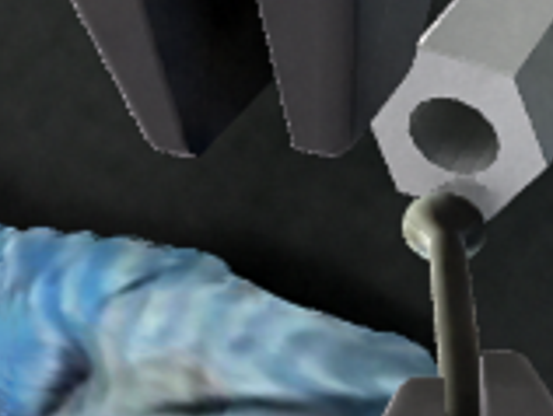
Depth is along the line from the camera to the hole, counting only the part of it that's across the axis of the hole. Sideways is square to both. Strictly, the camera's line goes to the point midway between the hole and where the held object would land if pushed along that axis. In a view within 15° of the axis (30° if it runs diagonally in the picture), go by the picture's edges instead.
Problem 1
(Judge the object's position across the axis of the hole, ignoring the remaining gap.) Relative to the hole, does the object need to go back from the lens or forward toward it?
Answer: Forward toward the lens, 7 mm.

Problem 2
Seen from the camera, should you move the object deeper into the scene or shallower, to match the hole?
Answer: Shallower

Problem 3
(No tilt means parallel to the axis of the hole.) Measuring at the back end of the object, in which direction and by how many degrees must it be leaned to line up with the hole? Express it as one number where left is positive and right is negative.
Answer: +17°

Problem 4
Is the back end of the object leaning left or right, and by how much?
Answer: Right, 17°

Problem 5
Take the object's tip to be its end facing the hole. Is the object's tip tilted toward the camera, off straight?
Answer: No.

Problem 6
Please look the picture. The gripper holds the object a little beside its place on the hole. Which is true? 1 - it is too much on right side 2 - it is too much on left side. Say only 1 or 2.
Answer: 1

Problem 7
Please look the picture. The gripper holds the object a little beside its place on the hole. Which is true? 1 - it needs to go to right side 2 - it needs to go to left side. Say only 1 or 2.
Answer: 2
